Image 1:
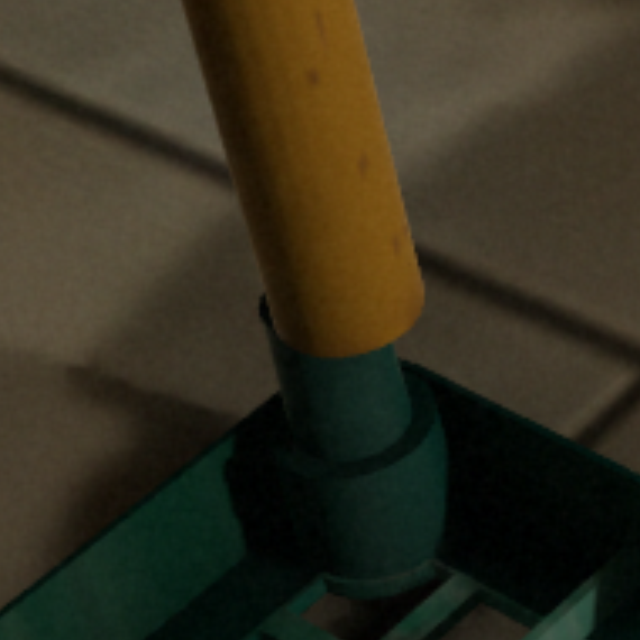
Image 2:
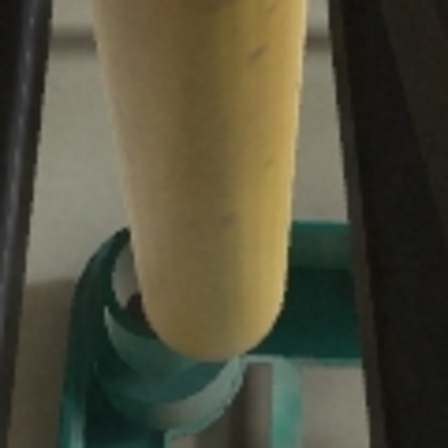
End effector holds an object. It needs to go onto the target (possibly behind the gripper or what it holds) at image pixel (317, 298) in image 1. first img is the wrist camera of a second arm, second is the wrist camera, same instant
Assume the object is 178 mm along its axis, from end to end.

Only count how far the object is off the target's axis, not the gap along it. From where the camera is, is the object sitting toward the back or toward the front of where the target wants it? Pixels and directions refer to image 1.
front
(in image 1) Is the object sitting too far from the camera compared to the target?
No
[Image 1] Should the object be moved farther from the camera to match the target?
Yes
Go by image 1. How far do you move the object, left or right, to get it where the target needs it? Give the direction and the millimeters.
3.6 mm left
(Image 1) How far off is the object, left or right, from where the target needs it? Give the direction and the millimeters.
3.6 mm right
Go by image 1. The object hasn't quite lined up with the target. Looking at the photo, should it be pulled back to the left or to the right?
It should be pulled back to the left.
